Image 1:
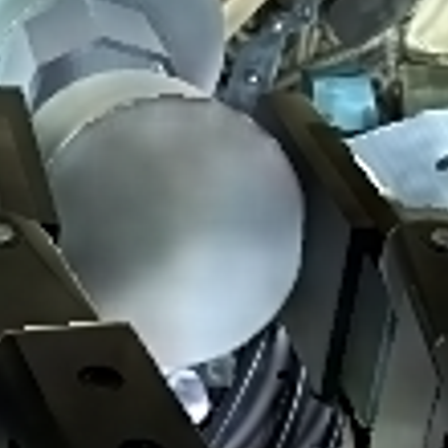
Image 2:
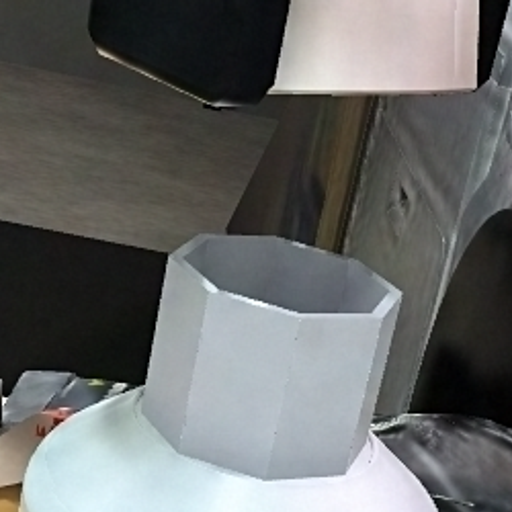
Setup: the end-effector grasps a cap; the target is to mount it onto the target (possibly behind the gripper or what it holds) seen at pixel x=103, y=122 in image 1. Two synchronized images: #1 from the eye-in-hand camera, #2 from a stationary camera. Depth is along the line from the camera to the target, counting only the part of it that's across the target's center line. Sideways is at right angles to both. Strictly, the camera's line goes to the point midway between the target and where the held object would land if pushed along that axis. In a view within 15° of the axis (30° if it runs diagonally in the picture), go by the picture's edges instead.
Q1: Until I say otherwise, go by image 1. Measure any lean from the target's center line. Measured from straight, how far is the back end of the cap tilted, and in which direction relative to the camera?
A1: 14°, toward the camera
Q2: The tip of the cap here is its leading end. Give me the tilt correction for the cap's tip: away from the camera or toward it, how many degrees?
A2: Toward the camera, 14°
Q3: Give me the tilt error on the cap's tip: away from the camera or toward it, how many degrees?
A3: Away from the camera, 14°
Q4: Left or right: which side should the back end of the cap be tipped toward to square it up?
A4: Left
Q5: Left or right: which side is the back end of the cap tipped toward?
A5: Right
